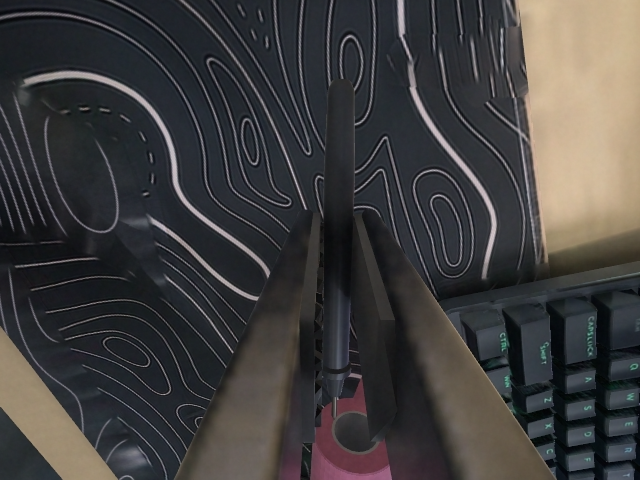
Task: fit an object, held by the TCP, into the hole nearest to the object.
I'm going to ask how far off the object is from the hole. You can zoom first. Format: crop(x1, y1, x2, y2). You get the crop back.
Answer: crop(170, 230, 420, 480)
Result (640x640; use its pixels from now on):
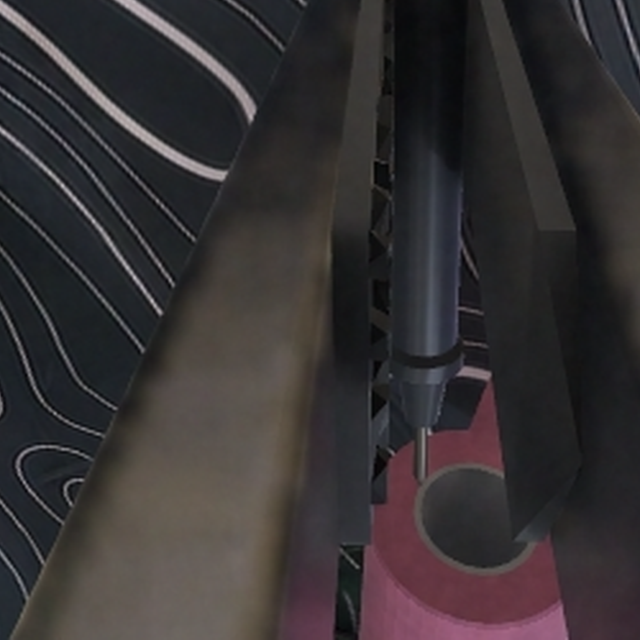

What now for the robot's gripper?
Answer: Swing the object's back end 4° right and 7° to the near side, pivoting on its leading end. Shift the object 7.6 mm right and 9.0 mm to the far side. Then guide it straight in.

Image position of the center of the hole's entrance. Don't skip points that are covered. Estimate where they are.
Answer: (476, 515)

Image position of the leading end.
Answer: (420, 487)

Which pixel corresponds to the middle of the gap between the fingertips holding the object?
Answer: (427, 57)

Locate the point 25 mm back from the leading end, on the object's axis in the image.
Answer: (423, 305)

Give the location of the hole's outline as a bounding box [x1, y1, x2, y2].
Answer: [420, 468, 532, 568]

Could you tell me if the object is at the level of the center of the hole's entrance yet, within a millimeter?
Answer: No

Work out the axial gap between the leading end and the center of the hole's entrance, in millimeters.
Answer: 13.3

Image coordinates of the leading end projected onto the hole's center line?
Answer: (485, 441)

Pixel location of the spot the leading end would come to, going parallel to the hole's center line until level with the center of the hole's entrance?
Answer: (413, 564)
